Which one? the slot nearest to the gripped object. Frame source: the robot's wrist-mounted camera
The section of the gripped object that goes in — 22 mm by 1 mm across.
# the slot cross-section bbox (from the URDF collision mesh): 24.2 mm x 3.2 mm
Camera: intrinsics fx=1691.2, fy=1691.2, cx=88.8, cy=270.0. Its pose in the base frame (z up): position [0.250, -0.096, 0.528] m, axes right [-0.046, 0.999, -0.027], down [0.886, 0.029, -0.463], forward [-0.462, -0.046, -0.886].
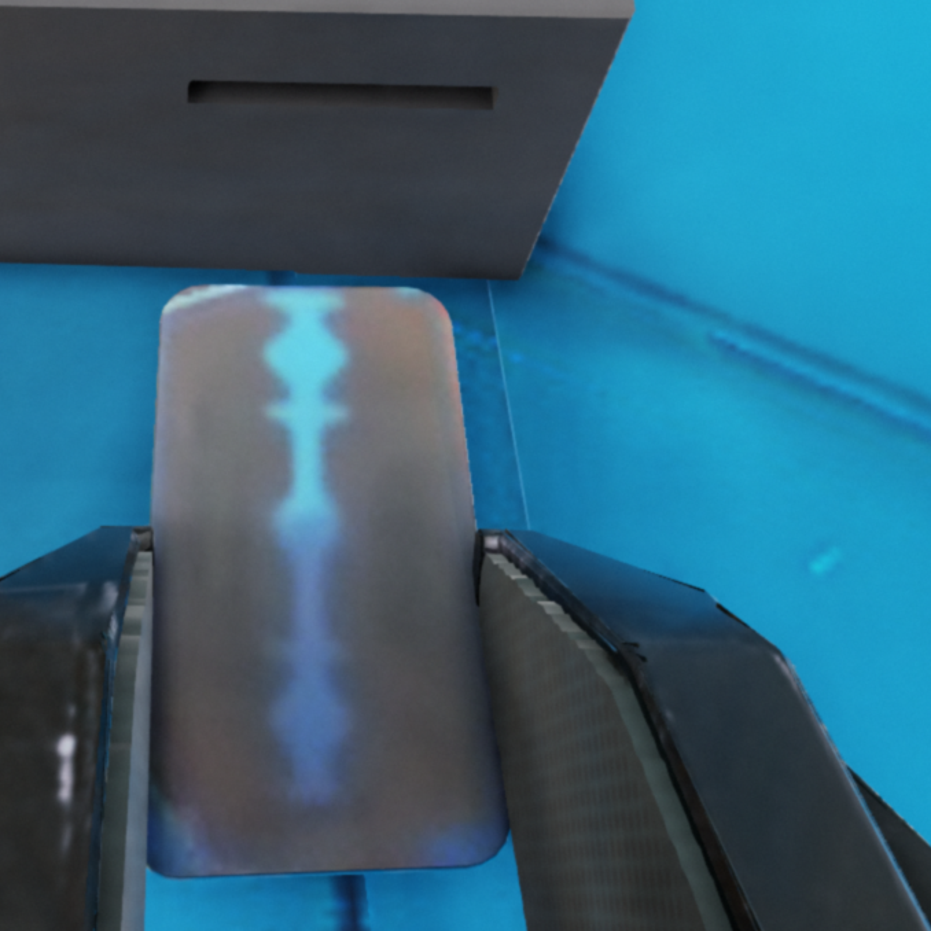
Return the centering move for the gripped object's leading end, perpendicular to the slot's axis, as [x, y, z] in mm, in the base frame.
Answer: [0.0, 3.4, -3.5]
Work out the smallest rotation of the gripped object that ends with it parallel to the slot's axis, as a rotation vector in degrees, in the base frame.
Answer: [0, 3, 0]
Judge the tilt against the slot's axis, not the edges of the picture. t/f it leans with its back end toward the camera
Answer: true
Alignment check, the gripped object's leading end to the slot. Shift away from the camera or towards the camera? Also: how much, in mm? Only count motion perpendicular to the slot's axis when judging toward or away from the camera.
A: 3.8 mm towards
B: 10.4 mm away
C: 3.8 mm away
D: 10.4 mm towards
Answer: C
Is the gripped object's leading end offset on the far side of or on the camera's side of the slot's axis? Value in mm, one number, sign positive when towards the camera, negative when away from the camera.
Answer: 3.8
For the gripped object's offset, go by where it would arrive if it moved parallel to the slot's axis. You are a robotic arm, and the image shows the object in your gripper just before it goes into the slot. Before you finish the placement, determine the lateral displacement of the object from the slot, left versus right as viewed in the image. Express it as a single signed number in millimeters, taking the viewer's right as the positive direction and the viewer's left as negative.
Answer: -3.0 mm
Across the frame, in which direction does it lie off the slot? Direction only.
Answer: left
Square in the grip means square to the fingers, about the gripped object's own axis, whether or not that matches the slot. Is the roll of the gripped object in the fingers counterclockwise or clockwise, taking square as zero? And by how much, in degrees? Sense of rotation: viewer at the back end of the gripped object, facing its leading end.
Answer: 0°
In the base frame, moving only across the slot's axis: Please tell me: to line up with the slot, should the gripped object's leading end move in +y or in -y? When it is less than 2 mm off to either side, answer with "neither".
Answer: +y
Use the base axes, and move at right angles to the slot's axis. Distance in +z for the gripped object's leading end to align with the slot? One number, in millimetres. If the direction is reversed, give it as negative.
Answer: -3.5
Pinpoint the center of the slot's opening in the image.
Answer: (341, 95)
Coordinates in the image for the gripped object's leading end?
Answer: (305, 286)
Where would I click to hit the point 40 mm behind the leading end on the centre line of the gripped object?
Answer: (314, 865)
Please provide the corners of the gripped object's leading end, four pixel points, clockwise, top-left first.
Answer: (169, 279), (443, 286), (441, 293), (169, 286)
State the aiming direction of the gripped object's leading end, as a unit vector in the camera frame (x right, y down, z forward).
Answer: [0.05, -0.86, 0.51]
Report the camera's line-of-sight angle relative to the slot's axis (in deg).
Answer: 57°
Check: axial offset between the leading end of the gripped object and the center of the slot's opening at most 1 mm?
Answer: No
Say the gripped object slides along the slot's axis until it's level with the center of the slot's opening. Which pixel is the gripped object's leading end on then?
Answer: (302, 68)
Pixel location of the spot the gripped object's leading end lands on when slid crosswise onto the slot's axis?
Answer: (347, 309)
